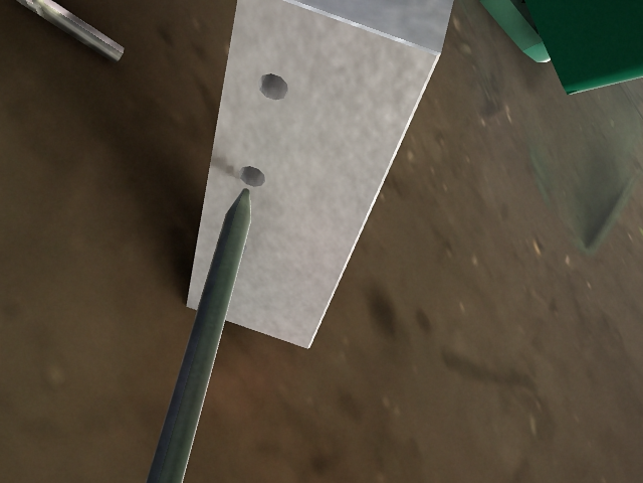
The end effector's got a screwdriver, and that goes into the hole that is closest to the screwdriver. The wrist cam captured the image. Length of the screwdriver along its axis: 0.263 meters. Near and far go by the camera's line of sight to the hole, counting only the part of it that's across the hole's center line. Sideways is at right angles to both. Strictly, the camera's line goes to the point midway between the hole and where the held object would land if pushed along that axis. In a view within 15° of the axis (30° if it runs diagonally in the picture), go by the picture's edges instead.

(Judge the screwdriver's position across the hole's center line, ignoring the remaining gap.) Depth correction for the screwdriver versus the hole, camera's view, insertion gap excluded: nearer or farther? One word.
nearer
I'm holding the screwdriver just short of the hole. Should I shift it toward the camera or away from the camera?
I should shift it toward the camera.
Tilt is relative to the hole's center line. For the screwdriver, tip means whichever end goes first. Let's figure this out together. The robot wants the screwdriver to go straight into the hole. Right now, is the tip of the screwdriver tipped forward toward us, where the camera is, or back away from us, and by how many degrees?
Back away from us, 5 degrees.
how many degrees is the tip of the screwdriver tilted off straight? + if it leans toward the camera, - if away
-5°
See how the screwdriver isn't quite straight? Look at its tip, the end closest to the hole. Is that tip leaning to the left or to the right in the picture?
Left
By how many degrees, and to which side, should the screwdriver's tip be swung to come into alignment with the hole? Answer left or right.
6 degrees, right
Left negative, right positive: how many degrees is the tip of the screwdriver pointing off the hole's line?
-6°
